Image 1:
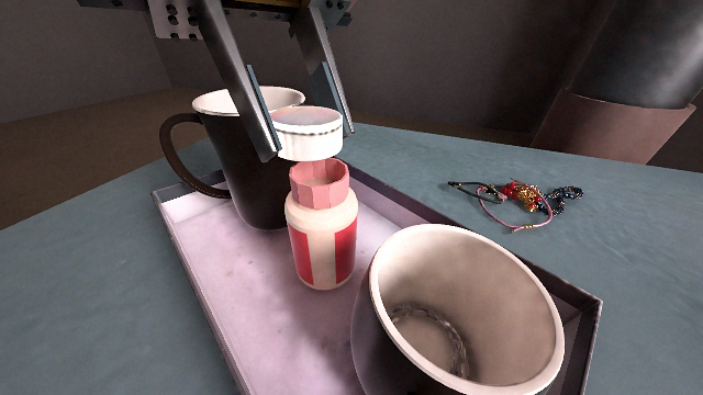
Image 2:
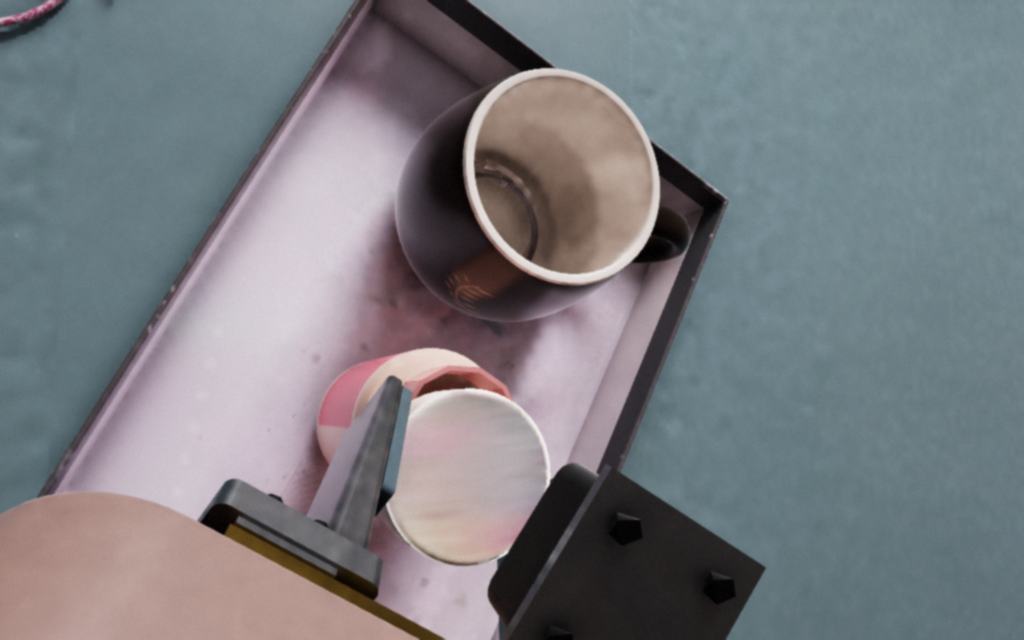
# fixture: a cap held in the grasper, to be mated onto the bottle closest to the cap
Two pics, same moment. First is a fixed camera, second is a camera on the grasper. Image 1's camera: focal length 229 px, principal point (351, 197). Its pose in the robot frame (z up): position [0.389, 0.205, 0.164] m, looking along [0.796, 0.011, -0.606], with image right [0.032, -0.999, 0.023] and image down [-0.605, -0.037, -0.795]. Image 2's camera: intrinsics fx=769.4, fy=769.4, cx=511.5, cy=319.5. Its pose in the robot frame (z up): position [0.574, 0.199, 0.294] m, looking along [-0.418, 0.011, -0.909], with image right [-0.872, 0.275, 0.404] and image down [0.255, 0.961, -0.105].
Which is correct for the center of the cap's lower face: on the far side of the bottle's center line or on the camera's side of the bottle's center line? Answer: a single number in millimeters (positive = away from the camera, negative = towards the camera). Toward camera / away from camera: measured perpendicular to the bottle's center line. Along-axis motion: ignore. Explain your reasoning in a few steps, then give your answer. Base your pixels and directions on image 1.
Image 1: leading end at (308, 147), bottle at (319, 170)
Image 2: leading end at (448, 470), bottle at (462, 429)
Let g be the gap along the axis, d the offset away from image 1's camera, and s the offset to the right in image 1
s ≈ -5.3 mm
In image 1 it looks 14.2 mm out along the axis: 0.86 g + 0.51 d + 0.01 s = 14.2
In image 2 it looks -2.7 mm out along the axis: 0.35 g - 0.78 d - 0.52 s = -2.7
Solving: g = 9.8 mm, d = 11.4 mm
Final answer: +11.4
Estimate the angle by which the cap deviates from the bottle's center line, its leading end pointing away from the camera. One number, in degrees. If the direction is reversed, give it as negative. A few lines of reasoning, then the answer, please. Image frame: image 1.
Leading end at (308, 147)
10 mm back along its center line: (306, 130)
If it were straight, that would be at (306, 130)
The difference has a component of 0.2 px away from the camera
At about 0.65 px/mm, that's 0.2 / 0.65 = 0.3 mm
Its tail end leans asin(0.3 / 10) = 2° that way, so its leading end points towards the camera
Final answer: -2
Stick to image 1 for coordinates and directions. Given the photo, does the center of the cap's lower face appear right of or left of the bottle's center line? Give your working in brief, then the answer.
Leading end at (308, 147), bottle at (319, 170)
Gap along the axis ≈ 9.9 mm
Pushed straight on, it lands at (309, 161)
Its miss has a component of 8.8 px left
Scale that way ≈ 1.66 px/mm
Offset = 8.8 / 1.66 = 5.3 mm
Final answer: left
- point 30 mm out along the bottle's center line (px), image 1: (315, 119)
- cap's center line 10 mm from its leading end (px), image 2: (460, 473)
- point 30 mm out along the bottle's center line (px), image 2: (505, 432)
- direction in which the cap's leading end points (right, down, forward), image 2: [-0.37, 0.11, 0.92]
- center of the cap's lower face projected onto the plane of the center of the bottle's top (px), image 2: (436, 467)
